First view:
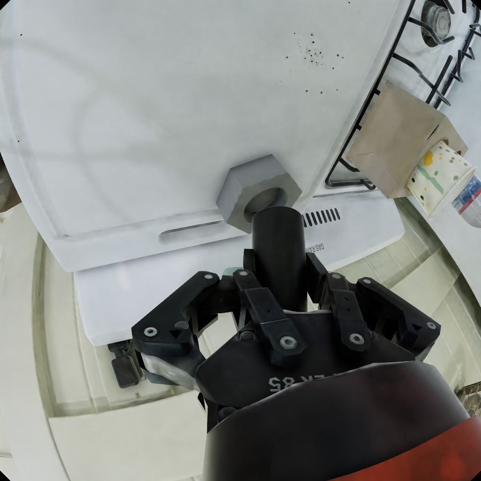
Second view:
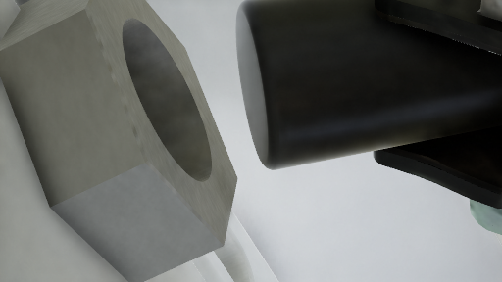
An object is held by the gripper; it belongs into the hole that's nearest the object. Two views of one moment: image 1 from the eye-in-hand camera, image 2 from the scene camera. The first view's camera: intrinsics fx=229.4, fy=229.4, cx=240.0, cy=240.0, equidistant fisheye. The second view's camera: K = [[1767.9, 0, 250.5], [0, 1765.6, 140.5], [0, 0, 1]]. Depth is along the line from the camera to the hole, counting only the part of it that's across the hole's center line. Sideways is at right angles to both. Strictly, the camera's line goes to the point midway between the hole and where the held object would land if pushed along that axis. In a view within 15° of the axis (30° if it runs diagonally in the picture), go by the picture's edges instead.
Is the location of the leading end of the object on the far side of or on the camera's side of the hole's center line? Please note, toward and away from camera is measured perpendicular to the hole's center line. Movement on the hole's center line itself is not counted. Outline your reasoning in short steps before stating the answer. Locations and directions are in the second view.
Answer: The second view: leading end at (251, 86), hole at (168, 99)
The first view: leading end at (277, 219), hole at (266, 206)
Let g be the gap along the axis, d the offset away from the second view's camera, and s the offset downward in the second view
s ≈ 5.7 mm
In the second view it looks 19.1 mm out along the axis: 0.96 g + 0.27 d = 19.1
In the first view it looks 1.6 mm across the axis (right is positive): -0.91 d - 0.41 s = 1.6
Solving: g = 21.1 mm, d = -4.3 mm
Answer: Camera's side
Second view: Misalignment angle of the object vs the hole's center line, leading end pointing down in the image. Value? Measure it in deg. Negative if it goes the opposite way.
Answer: -16
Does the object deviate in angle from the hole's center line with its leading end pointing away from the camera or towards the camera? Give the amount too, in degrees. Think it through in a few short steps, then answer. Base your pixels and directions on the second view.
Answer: If it were straight, the object would be seen about 77° from end-on
It's seen about 98° from end-on
Its back end leans 98 - 77 = 21° away from the camera, so its leading end points towards the camera
Answer: 21 degrees towards
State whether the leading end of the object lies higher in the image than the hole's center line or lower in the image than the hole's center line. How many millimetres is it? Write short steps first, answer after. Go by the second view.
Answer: Leading end at (251, 86), hole at (168, 99)
Gap along the axis ≈ 21.1 mm
Pushed straight in, it lands at (173, 122)
Its miss has a component of 23.5 px down in the image
Scale that way ≈ 4.15 px/mm
Offset = 23.5 / 4.15 = 5.7 mm
Answer: 5.7 mm lower
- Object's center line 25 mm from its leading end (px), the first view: (278, 248)
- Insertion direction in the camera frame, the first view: [-0.40, -0.77, 0.49]
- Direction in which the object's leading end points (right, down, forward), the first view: [0.05, -0.89, 0.46]
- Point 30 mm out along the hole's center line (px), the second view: (277, 47)
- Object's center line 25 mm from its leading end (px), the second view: (353, 70)
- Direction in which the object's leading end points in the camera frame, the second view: [-0.98, 0.16, -0.13]
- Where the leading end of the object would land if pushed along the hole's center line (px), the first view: (265, 201)
